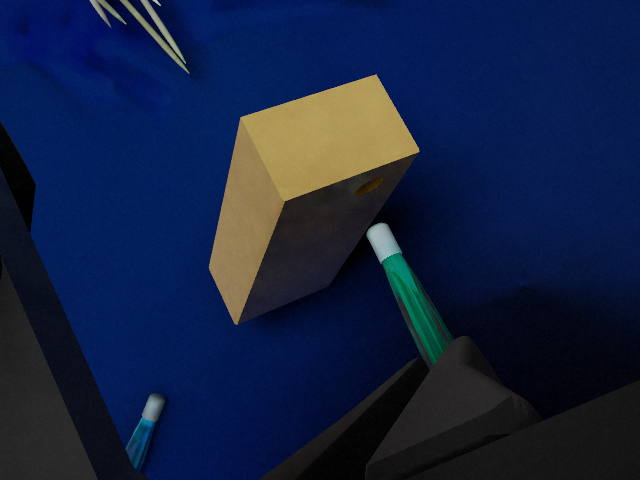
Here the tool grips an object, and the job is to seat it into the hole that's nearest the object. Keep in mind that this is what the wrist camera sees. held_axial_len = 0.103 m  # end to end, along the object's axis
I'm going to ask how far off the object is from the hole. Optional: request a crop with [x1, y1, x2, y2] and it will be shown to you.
[270, 120, 490, 340]
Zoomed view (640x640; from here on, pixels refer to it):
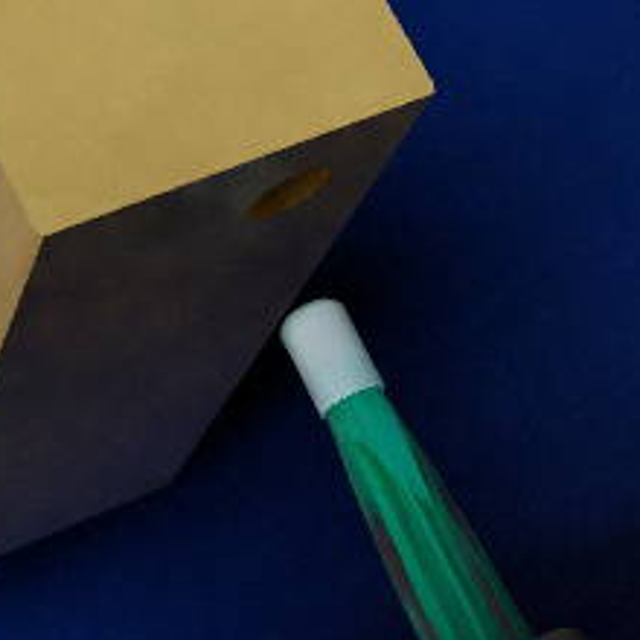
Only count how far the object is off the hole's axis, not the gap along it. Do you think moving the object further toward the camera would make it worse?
No
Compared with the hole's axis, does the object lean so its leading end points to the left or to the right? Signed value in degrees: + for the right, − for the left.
1
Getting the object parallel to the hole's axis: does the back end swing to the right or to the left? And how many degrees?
1 deg right
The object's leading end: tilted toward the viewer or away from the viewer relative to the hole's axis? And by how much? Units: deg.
2 deg away
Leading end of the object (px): [305, 308]
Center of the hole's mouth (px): [288, 193]
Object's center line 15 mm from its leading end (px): [393, 480]
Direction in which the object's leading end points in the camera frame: [-0.42, -0.86, 0.29]
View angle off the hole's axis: 73 deg
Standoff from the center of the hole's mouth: 6 mm
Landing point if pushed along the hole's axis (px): [270, 244]
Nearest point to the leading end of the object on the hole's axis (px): [325, 261]
